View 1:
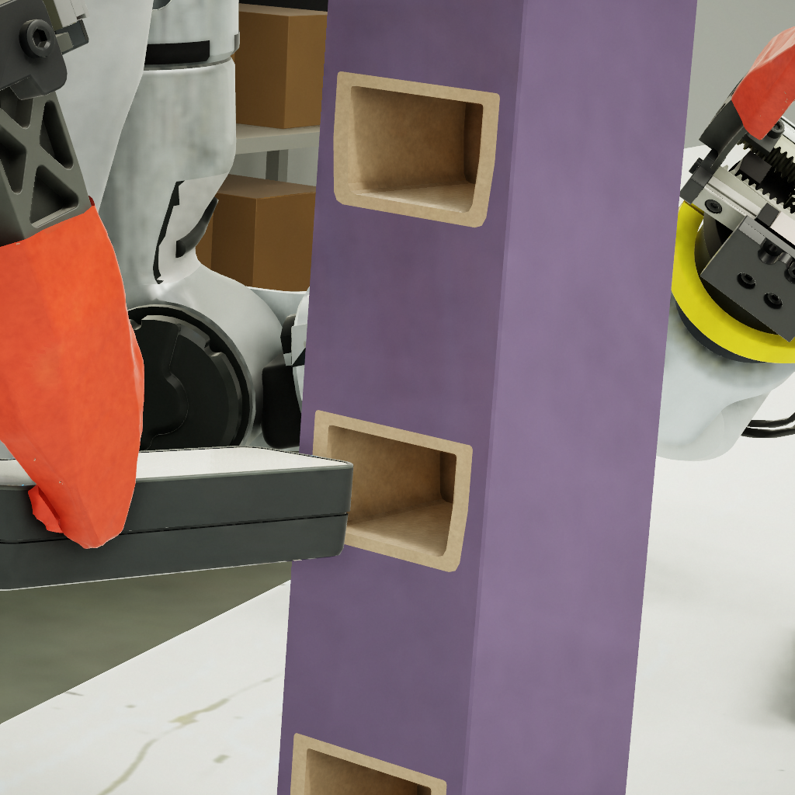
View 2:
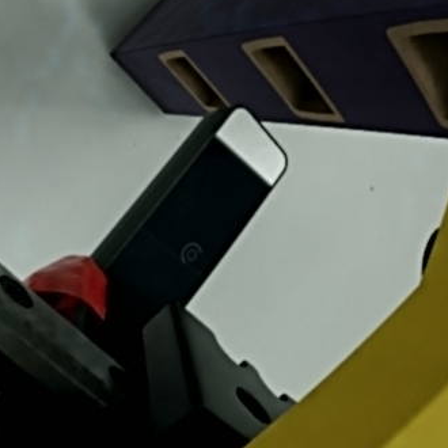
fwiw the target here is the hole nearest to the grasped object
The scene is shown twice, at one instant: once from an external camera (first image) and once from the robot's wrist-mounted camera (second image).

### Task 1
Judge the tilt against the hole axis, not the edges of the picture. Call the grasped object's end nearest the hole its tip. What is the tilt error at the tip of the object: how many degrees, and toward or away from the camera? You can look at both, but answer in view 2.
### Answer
5° away from the camera
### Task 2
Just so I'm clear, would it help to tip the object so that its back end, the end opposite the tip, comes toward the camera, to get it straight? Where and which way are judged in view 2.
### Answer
No
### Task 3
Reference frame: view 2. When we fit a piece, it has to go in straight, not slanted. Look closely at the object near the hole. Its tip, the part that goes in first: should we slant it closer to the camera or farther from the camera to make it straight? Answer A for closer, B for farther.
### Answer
A
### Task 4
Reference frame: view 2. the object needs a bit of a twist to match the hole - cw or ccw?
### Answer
cw
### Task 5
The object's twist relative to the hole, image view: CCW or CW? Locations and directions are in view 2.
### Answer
CCW
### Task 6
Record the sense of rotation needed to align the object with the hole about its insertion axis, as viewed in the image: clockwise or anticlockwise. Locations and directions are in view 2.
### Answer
clockwise
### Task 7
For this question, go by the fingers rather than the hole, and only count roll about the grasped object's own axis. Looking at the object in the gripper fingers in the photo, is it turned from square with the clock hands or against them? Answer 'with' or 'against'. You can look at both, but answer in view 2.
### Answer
with
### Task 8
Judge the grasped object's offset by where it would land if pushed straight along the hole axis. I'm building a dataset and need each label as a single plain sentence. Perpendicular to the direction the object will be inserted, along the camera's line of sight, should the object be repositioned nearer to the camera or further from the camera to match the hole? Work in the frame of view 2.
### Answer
It should be repositioned further from the camera.
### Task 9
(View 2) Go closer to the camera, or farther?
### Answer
Farther.
